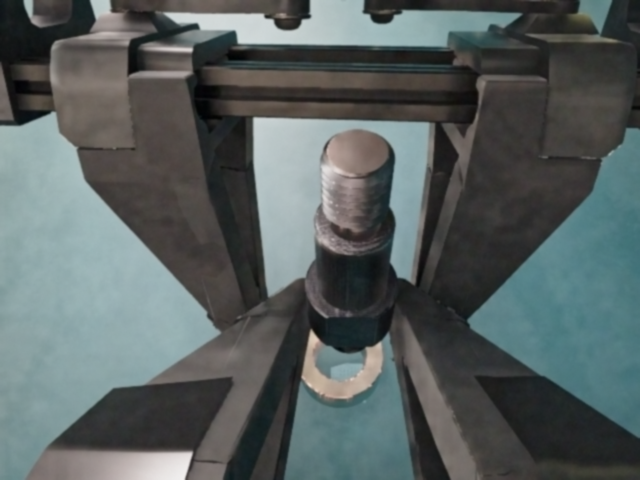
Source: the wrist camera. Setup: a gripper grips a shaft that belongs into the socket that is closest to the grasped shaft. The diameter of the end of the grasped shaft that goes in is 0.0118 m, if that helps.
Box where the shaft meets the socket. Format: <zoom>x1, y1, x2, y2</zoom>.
<zoom>230, 240, 470, 480</zoom>
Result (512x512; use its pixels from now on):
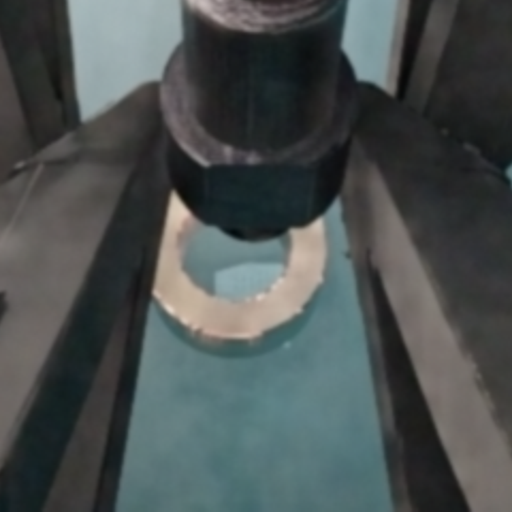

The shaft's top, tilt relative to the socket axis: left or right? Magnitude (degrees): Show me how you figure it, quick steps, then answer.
Lower end at (252, 200)
30 mm back along its center line: (258, 69)
If it were straight, that would be at (253, 80)
The difference has a component of 4.8 px right
At about 10.21 px/mm, that's 4.8 / 10.21 = 0.5 mm
Its top leans asin(0.5 / 30) = 1° that way, so its lower end points left
=> Right, 1°

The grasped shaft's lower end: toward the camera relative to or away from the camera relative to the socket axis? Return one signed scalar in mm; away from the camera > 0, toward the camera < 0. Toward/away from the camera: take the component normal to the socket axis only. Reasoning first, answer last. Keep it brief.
Lower end at (252, 200), socket at (234, 244)
Gap along the axis ≈ 20.5 mm
Pushed straight in, it lands at (251, 260)
Its miss has a component of 15.1 px toward the camera
Scale that way ≈ 7.13 px/mm
Offset = 15.1 / 7.13 = 2.1 mm
=> -2.1

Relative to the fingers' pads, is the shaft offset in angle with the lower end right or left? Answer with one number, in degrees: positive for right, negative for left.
0

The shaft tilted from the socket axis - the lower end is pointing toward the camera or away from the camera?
Toward

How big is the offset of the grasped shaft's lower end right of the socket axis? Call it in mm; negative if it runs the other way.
2.3

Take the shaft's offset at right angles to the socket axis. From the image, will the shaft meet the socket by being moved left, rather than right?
Yes

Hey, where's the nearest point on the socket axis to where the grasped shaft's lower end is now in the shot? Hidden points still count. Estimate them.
(233, 183)

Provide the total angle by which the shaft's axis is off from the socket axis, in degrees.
3°
